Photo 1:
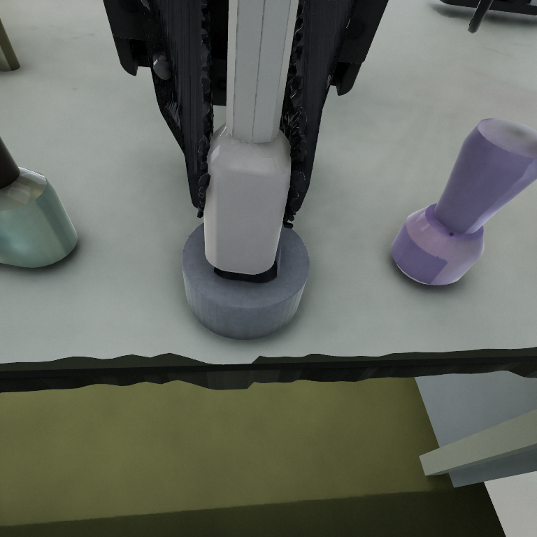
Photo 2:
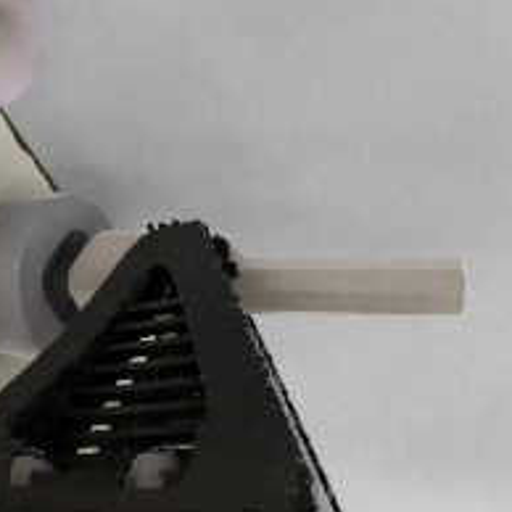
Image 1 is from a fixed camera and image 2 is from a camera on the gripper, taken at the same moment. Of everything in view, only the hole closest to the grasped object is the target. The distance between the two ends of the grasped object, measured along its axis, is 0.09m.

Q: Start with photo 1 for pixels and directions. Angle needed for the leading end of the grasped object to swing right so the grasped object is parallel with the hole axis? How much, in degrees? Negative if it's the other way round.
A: 1
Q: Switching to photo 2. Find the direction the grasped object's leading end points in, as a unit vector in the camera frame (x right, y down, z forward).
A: [-0.84, 0.05, 0.55]
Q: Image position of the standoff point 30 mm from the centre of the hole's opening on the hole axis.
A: (177, 286)
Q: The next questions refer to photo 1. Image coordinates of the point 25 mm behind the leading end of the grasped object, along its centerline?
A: (246, 189)
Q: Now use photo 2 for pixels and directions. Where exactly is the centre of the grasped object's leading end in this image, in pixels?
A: (94, 280)
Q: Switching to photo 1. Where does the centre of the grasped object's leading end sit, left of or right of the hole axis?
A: Left
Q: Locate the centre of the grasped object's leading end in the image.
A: (241, 250)
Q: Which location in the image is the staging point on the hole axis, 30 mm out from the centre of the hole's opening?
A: (253, 182)
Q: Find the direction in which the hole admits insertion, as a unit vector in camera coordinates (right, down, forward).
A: [-0.11, 0.62, 0.77]
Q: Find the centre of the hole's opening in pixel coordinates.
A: (247, 254)
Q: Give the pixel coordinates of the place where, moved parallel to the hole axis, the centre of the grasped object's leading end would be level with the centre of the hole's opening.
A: (241, 258)
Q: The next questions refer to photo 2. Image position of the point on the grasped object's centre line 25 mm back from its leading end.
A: (178, 284)
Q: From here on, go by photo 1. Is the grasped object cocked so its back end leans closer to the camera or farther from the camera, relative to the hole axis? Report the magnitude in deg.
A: 0°
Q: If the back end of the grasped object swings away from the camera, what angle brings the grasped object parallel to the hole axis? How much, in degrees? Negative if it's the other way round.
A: 0
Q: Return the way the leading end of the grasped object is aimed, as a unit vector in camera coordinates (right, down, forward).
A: [-0.12, 0.63, 0.77]
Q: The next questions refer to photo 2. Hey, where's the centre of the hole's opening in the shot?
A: (76, 280)
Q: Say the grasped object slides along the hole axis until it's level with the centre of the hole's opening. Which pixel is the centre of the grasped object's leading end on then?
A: (82, 279)
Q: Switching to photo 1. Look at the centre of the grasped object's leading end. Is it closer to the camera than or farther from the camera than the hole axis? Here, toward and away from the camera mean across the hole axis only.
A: Closer
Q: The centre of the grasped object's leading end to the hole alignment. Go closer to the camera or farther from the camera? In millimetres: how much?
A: 2.1 mm farther
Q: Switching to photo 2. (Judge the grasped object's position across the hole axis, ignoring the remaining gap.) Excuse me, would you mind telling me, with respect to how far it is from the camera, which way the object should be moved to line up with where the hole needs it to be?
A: Nearer the camera
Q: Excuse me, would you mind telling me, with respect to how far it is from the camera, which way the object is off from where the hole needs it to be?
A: Too far from the camera
